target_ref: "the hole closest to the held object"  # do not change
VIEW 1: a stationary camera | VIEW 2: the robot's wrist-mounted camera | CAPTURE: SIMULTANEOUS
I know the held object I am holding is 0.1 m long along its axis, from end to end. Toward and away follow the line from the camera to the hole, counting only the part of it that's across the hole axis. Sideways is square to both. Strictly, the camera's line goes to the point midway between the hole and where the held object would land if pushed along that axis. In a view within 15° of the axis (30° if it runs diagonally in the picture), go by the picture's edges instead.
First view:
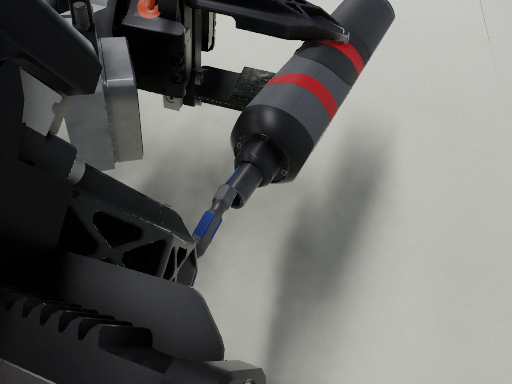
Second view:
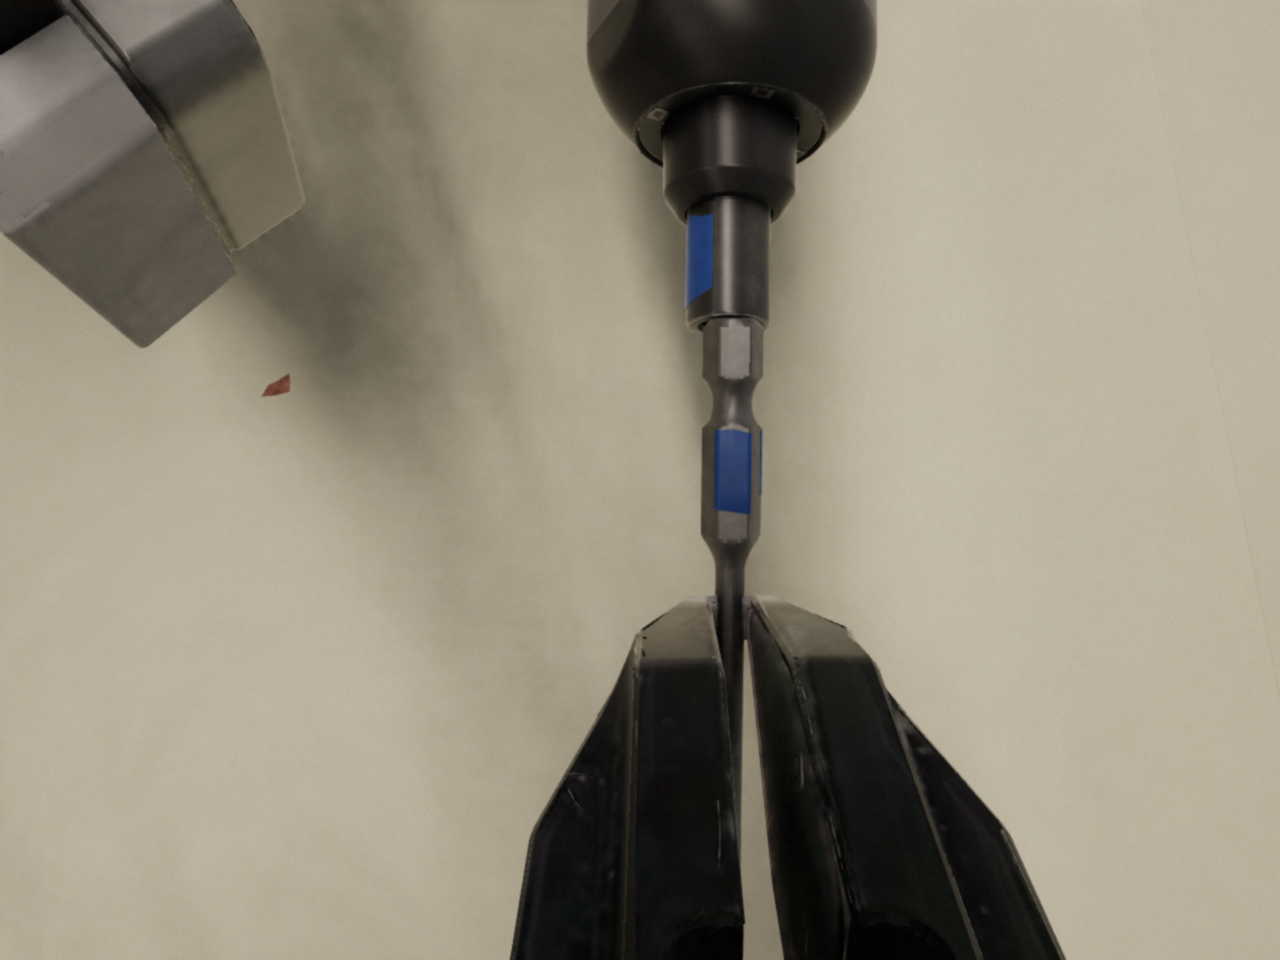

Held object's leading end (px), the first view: (229, 189)
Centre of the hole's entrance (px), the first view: (231, 198)
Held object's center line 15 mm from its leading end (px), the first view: (210, 222)
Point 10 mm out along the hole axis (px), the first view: (218, 216)
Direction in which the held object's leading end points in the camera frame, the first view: [0.39, -0.75, 0.53]
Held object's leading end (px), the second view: (733, 319)
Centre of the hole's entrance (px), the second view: (727, 327)
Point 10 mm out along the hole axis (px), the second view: (727, 407)
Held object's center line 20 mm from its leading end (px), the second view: (731, 489)
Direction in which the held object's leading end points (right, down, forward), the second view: [0.00, -1.00, -0.08]
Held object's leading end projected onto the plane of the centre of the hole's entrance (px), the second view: (733, 315)
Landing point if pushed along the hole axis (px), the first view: (229, 188)
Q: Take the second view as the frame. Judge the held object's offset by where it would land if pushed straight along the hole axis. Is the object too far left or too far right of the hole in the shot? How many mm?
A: Right, 1 mm
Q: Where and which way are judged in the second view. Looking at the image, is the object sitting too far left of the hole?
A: No
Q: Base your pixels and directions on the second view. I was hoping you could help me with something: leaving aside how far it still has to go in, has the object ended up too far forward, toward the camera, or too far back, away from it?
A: forward
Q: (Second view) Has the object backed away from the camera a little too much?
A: No
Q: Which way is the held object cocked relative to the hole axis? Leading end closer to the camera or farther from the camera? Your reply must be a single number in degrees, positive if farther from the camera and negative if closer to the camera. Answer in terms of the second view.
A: -11
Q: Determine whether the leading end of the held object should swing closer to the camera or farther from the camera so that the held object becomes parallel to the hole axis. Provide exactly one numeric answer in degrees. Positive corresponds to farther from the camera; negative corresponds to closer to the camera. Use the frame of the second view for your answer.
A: 11
